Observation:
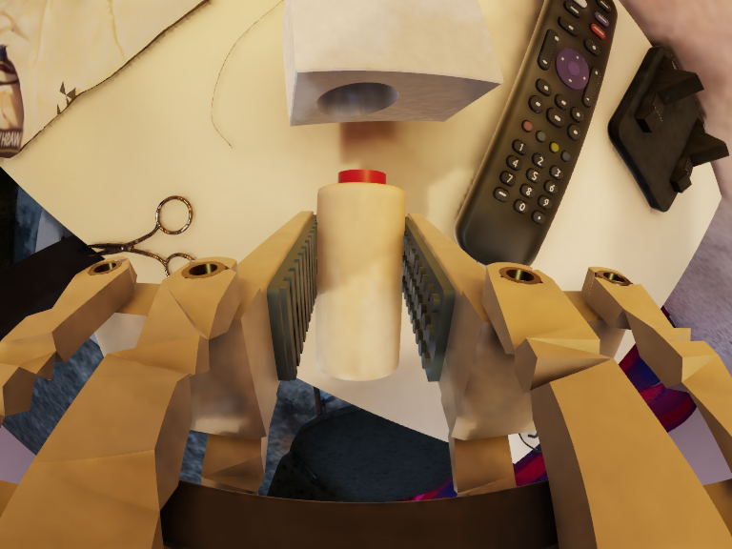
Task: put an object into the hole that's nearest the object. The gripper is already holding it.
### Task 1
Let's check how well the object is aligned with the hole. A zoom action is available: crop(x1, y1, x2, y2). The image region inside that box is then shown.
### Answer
crop(160, 0, 600, 440)
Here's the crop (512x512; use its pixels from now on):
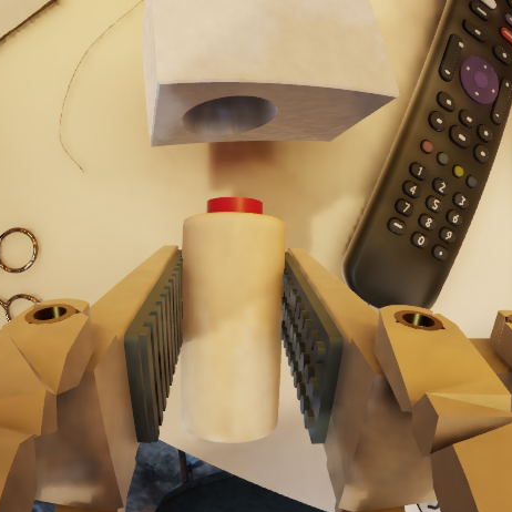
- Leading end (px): [234, 202]
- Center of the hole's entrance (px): [229, 117]
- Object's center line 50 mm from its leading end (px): [229, 399]
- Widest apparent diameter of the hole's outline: 98 px
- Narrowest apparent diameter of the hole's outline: 38 px
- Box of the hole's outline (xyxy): [180, 95, 277, 135]
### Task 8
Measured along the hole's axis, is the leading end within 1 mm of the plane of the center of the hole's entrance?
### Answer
No
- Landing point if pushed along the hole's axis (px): [221, 110]
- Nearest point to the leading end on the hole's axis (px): [242, 205]
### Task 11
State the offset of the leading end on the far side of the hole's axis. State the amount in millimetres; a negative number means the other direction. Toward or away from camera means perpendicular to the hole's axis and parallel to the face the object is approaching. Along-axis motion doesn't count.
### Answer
-5
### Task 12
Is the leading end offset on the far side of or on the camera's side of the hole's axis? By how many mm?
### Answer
Camera's side, 5 mm
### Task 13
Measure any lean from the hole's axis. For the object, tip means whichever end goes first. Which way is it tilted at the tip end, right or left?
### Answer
right
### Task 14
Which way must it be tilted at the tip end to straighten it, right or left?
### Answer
left
